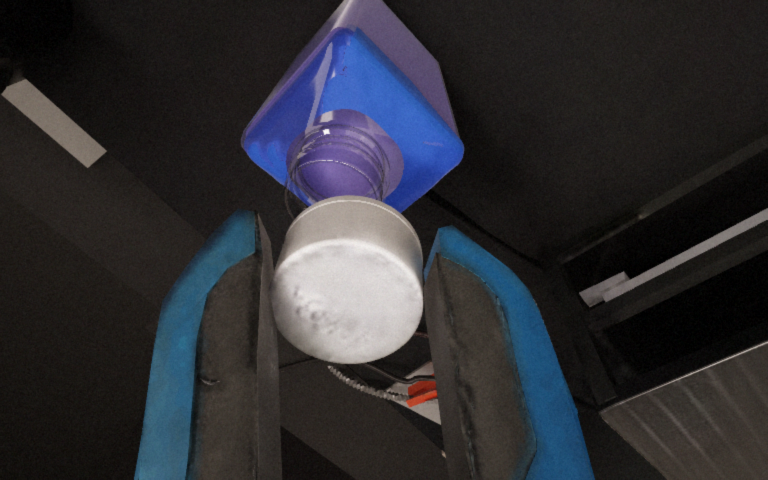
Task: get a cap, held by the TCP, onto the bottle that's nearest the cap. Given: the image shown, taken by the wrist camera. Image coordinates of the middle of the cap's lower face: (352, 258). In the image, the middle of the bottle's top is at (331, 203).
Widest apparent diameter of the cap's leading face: 140 px
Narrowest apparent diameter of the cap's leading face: 118 px
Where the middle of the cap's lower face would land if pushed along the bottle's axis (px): (359, 207)

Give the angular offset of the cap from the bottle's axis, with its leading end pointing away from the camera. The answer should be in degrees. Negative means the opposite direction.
5

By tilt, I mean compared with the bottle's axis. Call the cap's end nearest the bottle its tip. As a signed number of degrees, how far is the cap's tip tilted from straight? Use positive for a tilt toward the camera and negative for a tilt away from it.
-5°
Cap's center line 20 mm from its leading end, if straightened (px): (346, 306)
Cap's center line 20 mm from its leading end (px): (346, 300)
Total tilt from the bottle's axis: 5°
